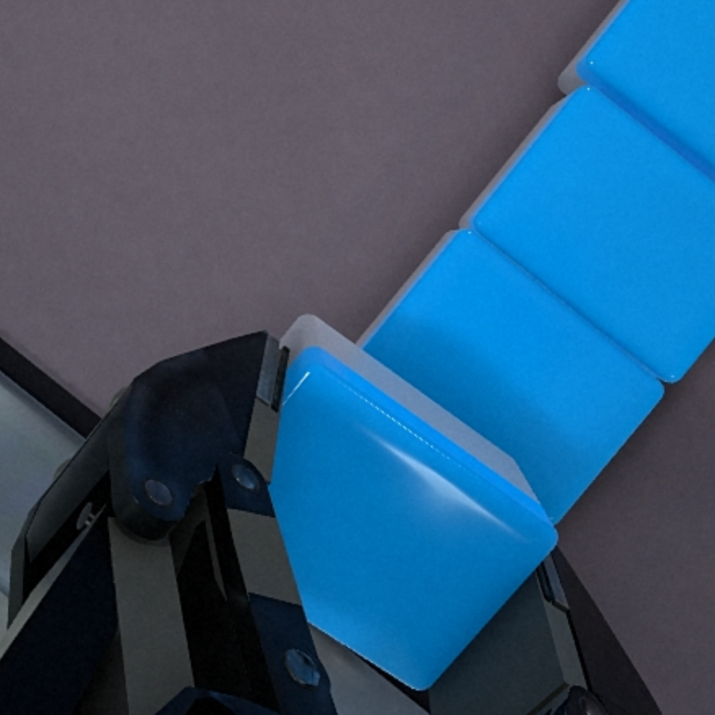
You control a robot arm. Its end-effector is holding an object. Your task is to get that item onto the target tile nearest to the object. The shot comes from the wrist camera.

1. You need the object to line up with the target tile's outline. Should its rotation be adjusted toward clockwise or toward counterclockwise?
It should be adjusted toward clockwise.
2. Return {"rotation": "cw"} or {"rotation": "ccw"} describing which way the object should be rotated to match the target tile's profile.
{"rotation": "cw"}
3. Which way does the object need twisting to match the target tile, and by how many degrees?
Clockwise, 2°
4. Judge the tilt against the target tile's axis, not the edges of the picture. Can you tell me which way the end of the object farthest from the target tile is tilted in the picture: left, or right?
Right
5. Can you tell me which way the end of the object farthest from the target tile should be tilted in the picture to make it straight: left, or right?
Left
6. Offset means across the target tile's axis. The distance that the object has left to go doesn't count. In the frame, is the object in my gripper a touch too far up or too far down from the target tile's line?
down
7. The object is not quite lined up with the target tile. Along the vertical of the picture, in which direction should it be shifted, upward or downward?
Upward
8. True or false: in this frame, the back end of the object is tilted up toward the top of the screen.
False
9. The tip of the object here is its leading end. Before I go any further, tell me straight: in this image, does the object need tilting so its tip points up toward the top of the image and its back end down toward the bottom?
No
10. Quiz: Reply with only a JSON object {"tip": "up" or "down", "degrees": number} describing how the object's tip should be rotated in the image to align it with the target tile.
{"tip": "down", "degrees": 13}
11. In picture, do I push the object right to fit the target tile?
Yes
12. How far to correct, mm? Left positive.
-30.5 mm
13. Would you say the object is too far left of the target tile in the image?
Yes
